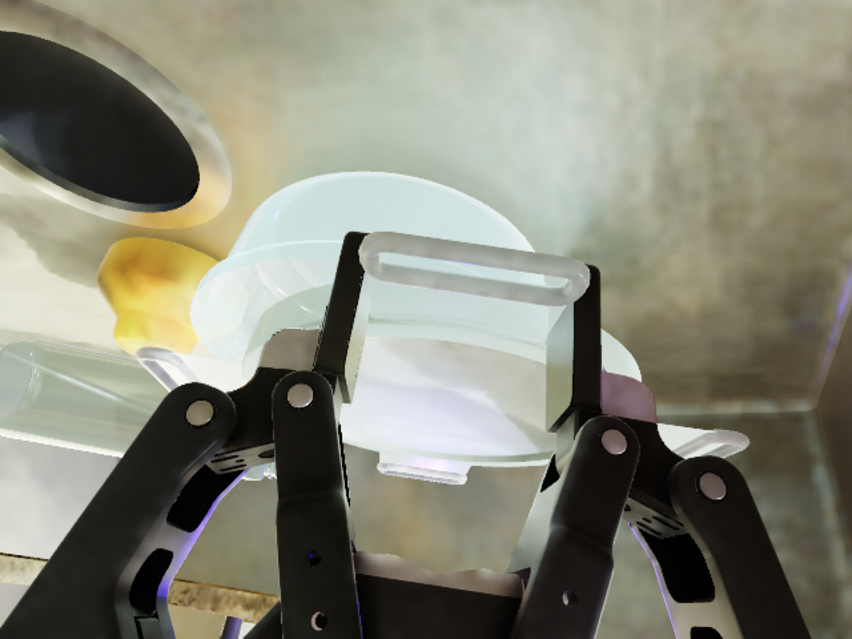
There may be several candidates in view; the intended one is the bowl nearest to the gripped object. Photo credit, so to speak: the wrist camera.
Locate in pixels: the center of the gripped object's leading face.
(440, 382)

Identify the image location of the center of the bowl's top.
(380, 349)

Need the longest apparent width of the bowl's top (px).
373

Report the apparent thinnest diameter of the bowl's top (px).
161

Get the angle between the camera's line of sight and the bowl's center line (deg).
66

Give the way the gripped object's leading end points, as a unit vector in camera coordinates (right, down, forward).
[0.13, -0.87, 0.48]

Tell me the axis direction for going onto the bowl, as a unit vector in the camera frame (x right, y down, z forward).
[0.13, -0.87, 0.48]

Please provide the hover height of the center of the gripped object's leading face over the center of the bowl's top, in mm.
8

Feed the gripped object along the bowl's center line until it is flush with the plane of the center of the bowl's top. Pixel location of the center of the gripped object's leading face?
(442, 364)

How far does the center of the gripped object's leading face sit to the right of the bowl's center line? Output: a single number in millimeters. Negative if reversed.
26

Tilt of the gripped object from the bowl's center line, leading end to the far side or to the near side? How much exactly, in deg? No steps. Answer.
0 deg

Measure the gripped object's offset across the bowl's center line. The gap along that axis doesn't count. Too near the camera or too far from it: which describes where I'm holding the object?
Too far from it.

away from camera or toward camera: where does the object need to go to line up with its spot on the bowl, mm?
toward camera, 5 mm

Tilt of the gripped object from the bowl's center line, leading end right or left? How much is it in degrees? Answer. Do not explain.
0 deg

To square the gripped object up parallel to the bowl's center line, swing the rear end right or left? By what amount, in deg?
0 deg
